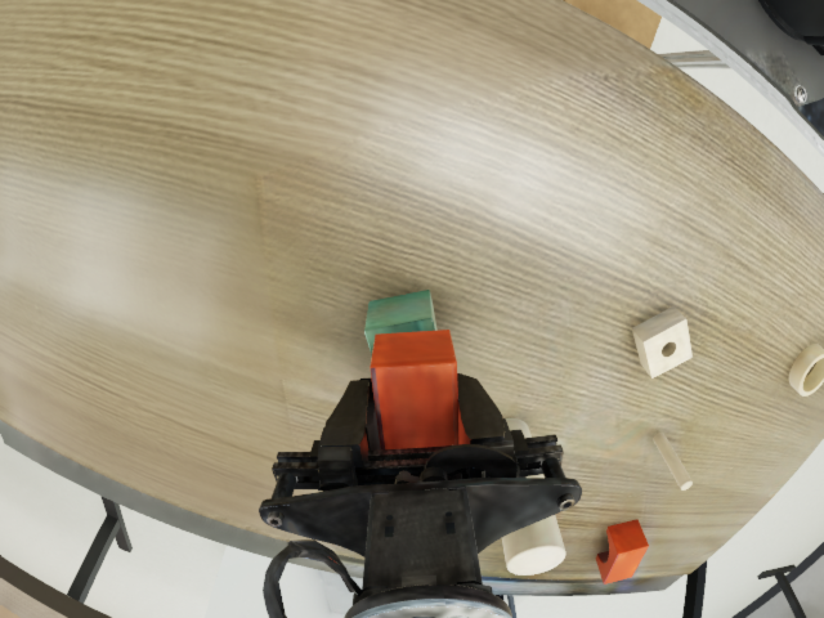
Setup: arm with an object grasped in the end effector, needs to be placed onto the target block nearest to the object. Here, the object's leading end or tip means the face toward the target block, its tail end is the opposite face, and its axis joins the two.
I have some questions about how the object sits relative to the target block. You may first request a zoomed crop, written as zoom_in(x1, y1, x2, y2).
zoom_in(310, 280, 530, 500)
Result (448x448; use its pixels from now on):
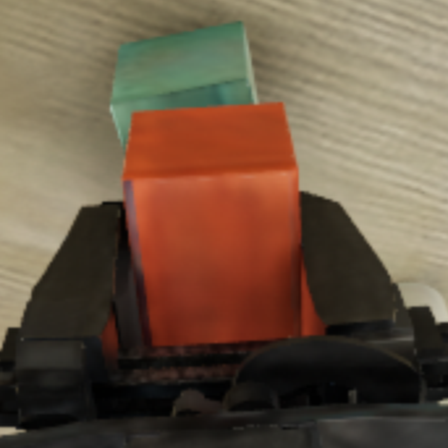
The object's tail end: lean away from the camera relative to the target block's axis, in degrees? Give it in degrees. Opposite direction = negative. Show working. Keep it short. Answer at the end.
If it were straight, the object would be seen about 39° from end-on
It's seen about 30° from end-on
Its tail end leans 39 - 30 = 9° towards the camera, so its leading end points away from the camera
So: -9
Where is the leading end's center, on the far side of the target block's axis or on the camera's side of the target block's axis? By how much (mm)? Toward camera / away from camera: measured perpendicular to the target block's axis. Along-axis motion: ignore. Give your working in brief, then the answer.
Leading end at [217, 234], target block at [208, 203]
Gap along the axis ≈ 11.7 mm
Pushed straight on, it lands at [216, 201]
Its miss has a component of 1.2 px towards the camera
Scale that way ≈ 3.52 px/mm
Offset = 1.2 / 3.52 = 0.3 mm
So: camera's side, 0.3 mm
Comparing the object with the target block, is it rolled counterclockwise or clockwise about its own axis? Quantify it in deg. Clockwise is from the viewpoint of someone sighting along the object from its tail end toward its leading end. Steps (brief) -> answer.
Across its leading end, its midline runs from [146, 238] to [289, 228]
Matched to the target block, that would run from [148, 247] to [288, 219]
So it's rolled about 9° clockwise
So: clockwise, 9°
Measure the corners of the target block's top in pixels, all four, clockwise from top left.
[107, 104], [249, 76], [296, 286], [174, 307]
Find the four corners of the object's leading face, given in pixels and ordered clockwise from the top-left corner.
[131, 111], [284, 100], [292, 338], [159, 347]
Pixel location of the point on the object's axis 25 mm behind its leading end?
[219, 298]
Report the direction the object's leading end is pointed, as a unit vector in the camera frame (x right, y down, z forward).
[-0.01, -0.32, 0.95]
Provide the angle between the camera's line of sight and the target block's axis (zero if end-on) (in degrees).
37°
